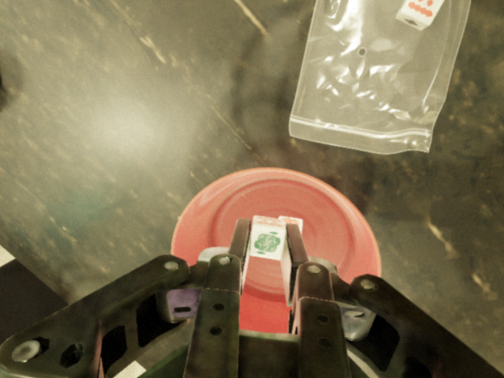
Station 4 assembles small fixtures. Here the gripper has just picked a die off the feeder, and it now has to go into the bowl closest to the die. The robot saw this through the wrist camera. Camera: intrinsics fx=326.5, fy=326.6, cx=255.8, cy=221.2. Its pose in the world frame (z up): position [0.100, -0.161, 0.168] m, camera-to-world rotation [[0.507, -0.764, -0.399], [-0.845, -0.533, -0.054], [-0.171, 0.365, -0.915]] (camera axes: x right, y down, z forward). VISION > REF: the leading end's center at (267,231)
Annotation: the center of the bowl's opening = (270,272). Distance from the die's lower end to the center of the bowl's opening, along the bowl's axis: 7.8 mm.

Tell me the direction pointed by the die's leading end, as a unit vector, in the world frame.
[-0.16, 0.08, -0.98]
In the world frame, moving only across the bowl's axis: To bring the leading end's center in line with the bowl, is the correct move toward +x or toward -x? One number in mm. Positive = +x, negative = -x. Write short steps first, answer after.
Move to the right ≈ 7.9 mm, along [0.29, -0.96, 0.00]
Move further from the camera ≈ 27.4 mm, along [-0.96, -0.29, 0.00]
x: 7.9 × 0.29 + 27.4 × -0.96 = -24.0 mm
Final answer: -24.0
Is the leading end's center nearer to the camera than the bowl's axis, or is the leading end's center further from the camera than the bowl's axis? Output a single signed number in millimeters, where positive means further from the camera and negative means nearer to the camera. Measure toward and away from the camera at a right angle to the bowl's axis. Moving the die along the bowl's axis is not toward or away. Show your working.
Leading end at (267,231), bowl at (270,272)
Gap along the axis ≈ 7.8 mm
Pushed straight in, it lands at (269,226)
Its miss has a component of 44.4 px nearer to the camera
Scale that way ≈ 1.62 px/mm
Offset = 44.4 / 1.62 = 27.4 mm
Final answer: -27.4
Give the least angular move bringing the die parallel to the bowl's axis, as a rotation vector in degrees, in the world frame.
[-4, -9, 0]
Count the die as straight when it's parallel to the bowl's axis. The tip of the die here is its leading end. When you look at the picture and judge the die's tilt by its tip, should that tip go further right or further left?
The tip should go further right.
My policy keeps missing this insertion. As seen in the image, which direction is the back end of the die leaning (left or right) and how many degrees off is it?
Right, 7 degrees
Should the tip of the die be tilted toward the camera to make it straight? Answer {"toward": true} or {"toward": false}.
{"toward": true}
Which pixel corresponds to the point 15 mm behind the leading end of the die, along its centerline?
(267,241)
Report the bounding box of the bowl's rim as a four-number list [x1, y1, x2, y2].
[173, 171, 378, 354]
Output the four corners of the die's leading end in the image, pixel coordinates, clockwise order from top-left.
(253,214), (284,218), (280,248), (249,244)
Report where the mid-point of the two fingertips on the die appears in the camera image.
(266,237)
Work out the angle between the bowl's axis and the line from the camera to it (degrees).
31 degrees
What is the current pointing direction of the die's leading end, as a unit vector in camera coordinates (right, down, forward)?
[0.02, -0.28, 0.96]
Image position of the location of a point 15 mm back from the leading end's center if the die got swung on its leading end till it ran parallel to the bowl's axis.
(262,244)
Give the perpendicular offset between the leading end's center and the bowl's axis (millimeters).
28.6 mm
